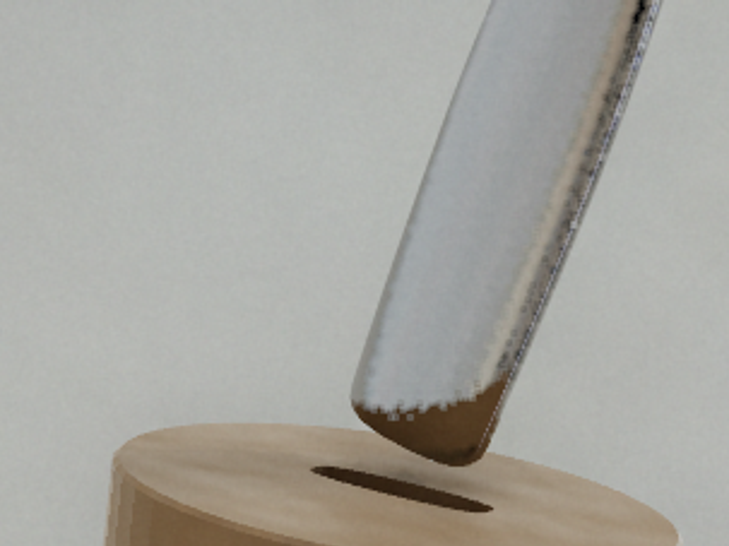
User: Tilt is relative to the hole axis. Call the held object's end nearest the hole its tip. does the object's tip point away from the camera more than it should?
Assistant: yes
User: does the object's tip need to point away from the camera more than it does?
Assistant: no
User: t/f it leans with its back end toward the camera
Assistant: true
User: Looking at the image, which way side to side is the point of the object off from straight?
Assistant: Left
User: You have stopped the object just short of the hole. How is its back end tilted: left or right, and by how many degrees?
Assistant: Right, 11°
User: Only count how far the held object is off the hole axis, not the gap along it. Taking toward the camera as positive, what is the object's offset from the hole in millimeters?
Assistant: -9.6 mm
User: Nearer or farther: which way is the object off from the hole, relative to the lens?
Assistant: Farther
